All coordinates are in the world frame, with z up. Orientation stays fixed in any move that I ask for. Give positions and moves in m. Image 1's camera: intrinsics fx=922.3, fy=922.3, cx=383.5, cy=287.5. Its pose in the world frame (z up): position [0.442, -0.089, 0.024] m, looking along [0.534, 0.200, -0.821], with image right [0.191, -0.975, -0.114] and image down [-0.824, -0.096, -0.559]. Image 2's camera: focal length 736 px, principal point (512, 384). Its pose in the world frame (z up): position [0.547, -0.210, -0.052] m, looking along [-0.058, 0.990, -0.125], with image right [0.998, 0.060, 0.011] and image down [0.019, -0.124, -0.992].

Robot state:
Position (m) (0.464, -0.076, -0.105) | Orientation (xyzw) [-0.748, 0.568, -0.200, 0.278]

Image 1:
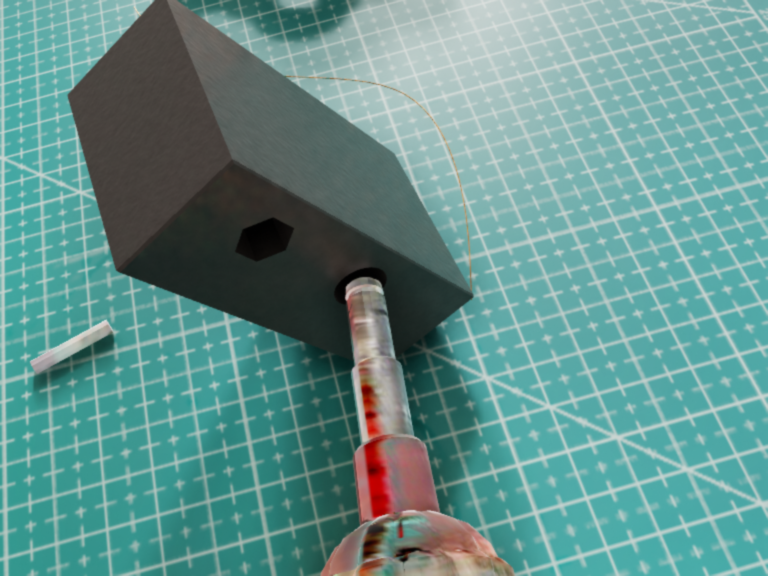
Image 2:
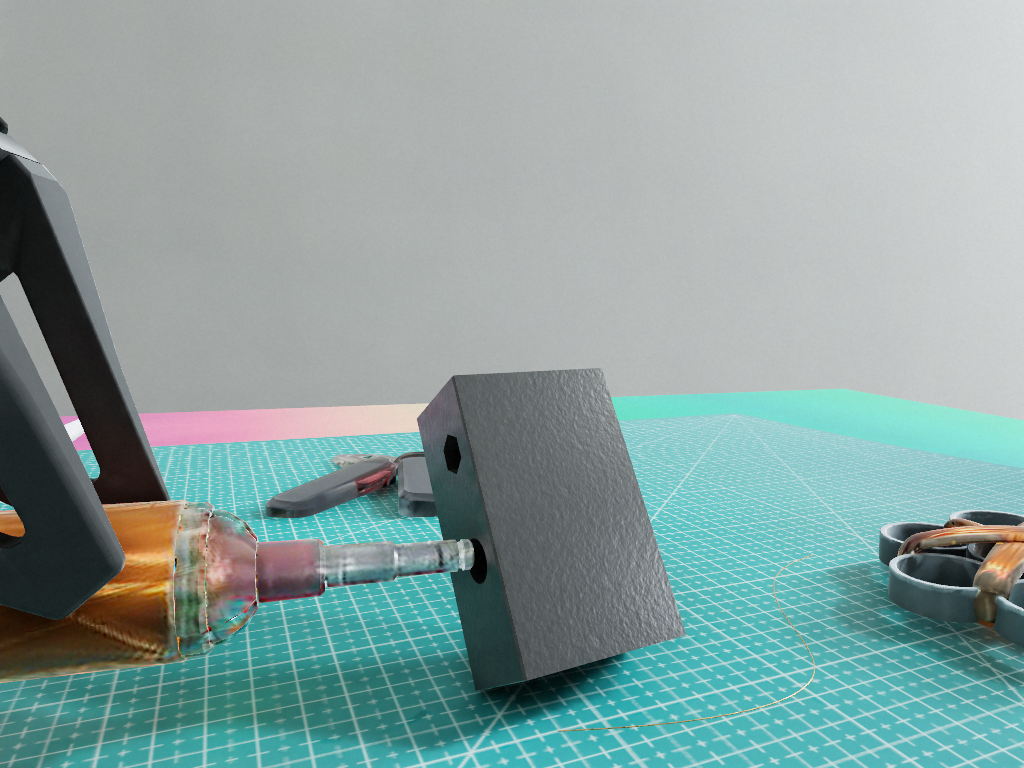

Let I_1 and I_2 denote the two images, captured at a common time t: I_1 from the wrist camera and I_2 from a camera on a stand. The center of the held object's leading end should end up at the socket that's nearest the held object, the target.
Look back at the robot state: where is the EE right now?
(0.464, -0.076, -0.105)
